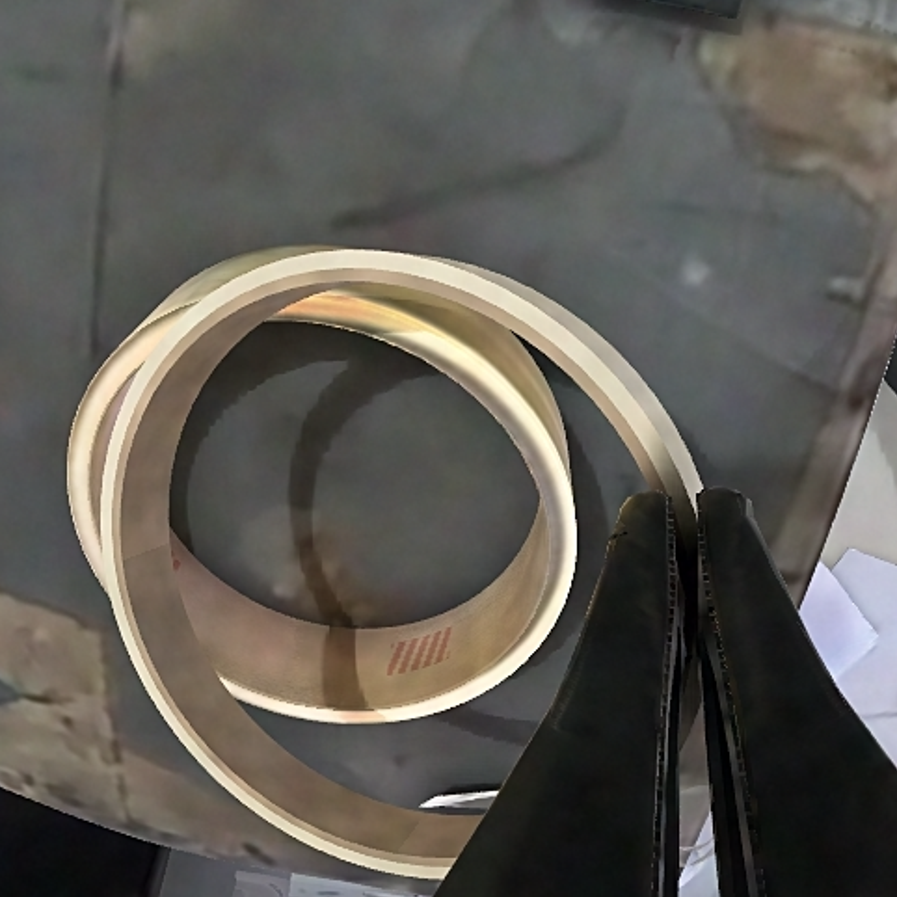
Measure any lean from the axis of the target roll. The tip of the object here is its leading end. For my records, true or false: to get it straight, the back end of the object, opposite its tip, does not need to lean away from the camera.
False
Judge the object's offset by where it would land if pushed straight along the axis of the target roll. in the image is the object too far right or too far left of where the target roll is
too far right
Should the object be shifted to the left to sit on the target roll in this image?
Yes
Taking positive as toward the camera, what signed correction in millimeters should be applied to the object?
-19 mm
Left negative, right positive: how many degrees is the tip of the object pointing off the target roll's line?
21°
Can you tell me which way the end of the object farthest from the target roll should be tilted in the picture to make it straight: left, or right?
Right
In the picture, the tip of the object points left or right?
right
